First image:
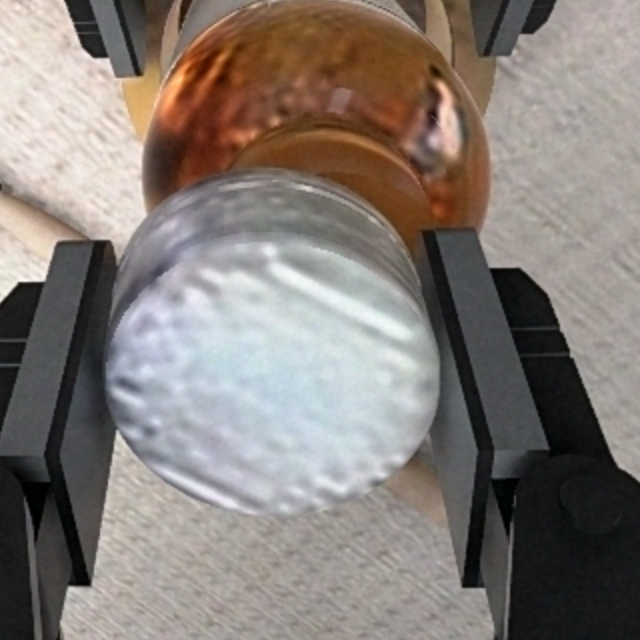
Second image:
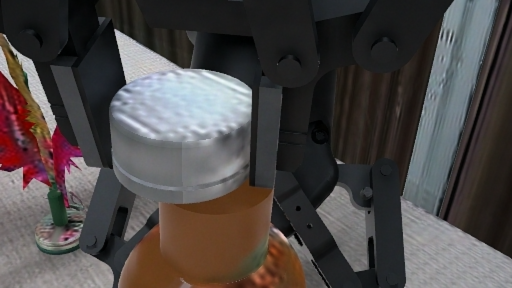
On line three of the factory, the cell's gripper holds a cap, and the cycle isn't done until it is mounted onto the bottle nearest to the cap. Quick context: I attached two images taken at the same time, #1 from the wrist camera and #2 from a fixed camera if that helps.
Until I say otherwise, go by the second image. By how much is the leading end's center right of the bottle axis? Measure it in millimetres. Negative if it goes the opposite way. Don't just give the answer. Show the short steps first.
Leading end at (186, 156), bottle at (216, 177)
Gap along the axis ≈ 5.8 mm
Pushed straight on, it lands at (186, 173)
Its miss has a component of 29.9 px left
Scale that way ≈ 3.42 px/mm
Offset = 29.9 / 3.42 = 8.7 mm
Final answer: -8.7
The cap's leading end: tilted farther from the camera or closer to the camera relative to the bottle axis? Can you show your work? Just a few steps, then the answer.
Leading end at (186, 156)
10 mm back along its center line: (184, 127)
If it were straight, that would be at (184, 126)
The difference has a component of 1.2 px closer to the camera
At about 1.74 px/mm, that's 1.2 / 1.74 = 0.7 mm
Its rear end leans asin(0.7 / 10) = 4° that way, so its leading end points farther from the camera
Final answer: Farther
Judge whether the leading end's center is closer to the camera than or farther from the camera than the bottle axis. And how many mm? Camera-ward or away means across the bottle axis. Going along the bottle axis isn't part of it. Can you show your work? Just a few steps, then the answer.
The second image: leading end at (186, 156), bottle at (216, 177)
The first image: leading end at (265, 305), bottle at (331, 287)
Let g be the gap along the axis, d the offset away from the second image's camera, and s the offset to the right in the second image
s ≈ -8.7 mm
In the second image it looks 6.0 mm out along the axis: 0.82 g + 0.57 d + 0.02 s = 6.0
In the first image it looks 1.6 mm out along the axis: 0.45 g - 0.88 d - 0.15 s = 1.6
Solving: g = 5.7 mm, d = 2.6 mm
Final answer: 2.6 mm farther
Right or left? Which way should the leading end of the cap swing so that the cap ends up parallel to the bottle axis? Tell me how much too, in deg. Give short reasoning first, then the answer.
Leading end at (186, 156)
10 mm back along its center line: (184, 127)
If it were straight, that would be at (184, 126)
The difference has a component of 0.1 px left
At about 3.63 px/mm, that's 0.1 / 3.63 = 0.0 mm
Its rear end leans asin(0.0 / 10) = 0° that way
Final answer: 0 deg
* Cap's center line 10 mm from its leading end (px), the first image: (265, 347)
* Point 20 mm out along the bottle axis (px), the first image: (339, 363)
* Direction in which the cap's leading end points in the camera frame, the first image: [0.08, -0.39, 0.92]
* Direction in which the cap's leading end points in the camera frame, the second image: [-0.04, 0.82, 0.57]
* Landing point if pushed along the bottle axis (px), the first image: (265, 285)
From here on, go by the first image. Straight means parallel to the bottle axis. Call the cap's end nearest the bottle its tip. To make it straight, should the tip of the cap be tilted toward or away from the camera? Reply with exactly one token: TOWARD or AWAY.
AWAY
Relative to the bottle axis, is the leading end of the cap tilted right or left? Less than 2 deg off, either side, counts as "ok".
ok
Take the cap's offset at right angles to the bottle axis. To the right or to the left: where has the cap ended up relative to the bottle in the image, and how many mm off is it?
To the left, 9.1 mm
